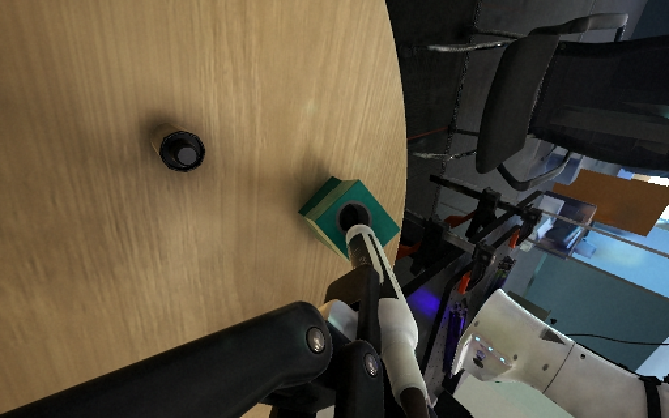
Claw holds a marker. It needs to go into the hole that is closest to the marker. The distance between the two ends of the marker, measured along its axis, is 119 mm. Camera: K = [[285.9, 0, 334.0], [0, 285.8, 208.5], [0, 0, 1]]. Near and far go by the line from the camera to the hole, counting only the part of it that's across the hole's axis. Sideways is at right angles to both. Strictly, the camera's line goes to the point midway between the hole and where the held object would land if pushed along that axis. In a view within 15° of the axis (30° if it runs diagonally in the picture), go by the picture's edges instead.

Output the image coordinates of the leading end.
(360, 237)
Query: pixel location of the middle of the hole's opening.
(354, 219)
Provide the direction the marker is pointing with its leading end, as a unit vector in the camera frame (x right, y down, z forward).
[-0.03, -0.25, 0.97]
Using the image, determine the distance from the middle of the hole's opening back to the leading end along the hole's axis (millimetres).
4.8
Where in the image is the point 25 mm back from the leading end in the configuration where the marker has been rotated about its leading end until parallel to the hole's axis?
(377, 245)
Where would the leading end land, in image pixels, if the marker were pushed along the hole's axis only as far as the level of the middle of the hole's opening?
(358, 236)
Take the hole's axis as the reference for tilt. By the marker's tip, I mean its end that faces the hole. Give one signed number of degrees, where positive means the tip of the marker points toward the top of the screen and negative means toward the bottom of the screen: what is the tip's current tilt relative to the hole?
15
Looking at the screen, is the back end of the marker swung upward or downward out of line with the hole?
downward
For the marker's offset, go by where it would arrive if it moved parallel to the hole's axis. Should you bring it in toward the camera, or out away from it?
In toward the camera
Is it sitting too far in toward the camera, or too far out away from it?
Too far out away from it
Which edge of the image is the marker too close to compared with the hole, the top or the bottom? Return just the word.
bottom
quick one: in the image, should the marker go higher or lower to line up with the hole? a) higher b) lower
a
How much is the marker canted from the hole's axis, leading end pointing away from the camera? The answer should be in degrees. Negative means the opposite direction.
9
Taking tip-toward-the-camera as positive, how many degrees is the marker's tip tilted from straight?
-9 degrees
